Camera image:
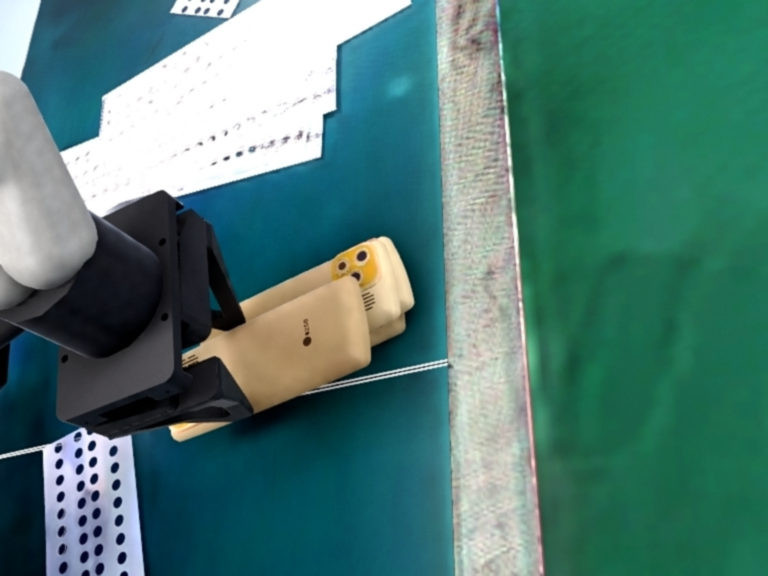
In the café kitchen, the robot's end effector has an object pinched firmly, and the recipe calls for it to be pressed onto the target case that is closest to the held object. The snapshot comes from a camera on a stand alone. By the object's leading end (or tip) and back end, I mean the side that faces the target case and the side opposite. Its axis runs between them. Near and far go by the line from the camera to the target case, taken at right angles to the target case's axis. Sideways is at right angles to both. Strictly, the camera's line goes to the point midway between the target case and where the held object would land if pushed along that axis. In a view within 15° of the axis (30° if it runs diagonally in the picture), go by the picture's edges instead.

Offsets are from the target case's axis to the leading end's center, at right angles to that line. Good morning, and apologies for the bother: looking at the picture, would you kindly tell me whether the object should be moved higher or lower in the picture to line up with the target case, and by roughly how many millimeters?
Higher, by 29 mm
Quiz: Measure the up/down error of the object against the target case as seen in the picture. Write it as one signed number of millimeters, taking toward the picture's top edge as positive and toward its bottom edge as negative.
-29 mm
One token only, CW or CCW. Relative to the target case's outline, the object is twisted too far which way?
CW
